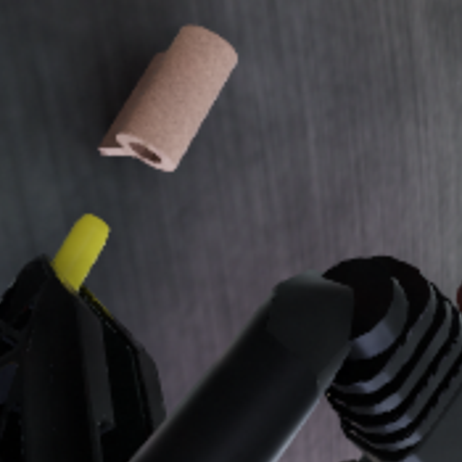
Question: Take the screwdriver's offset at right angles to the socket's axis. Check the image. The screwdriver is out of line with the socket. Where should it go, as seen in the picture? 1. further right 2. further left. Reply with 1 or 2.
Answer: 1

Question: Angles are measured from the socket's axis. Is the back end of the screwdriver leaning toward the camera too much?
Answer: Yes

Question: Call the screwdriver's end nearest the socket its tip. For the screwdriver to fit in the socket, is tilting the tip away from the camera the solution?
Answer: No

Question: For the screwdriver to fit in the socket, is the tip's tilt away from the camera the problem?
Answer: Yes
